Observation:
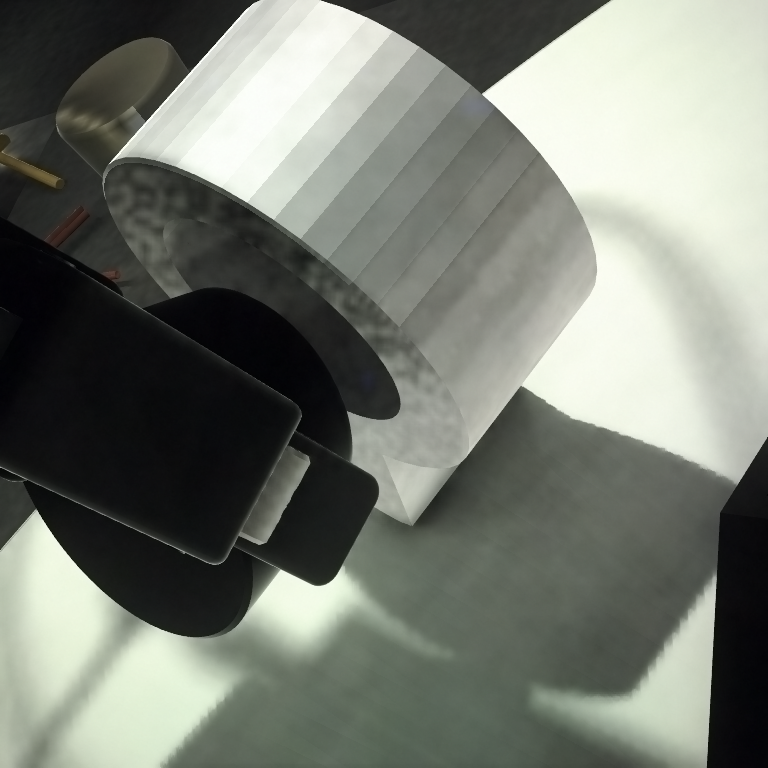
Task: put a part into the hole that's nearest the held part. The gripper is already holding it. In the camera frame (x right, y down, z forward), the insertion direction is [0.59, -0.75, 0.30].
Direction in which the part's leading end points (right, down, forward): [0.63, -0.49, 0.61]
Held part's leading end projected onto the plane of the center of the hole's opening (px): (303, 342)
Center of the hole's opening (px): (280, 322)
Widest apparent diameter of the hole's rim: 298 px
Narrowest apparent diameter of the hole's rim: 86 px

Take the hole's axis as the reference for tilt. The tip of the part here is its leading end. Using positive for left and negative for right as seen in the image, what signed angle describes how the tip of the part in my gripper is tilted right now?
-12°

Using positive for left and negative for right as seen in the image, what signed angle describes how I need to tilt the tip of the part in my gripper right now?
12°
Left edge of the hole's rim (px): (164, 227)

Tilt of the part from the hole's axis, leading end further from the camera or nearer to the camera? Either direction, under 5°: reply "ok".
Further
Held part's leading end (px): (261, 394)
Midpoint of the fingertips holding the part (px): (261, 483)
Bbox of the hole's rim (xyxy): [163, 218, 400, 419]

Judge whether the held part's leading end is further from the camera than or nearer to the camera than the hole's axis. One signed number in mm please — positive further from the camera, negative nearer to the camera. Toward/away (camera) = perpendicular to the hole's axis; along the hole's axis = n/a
+1
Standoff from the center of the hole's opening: 13 mm
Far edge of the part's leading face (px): (212, 439)
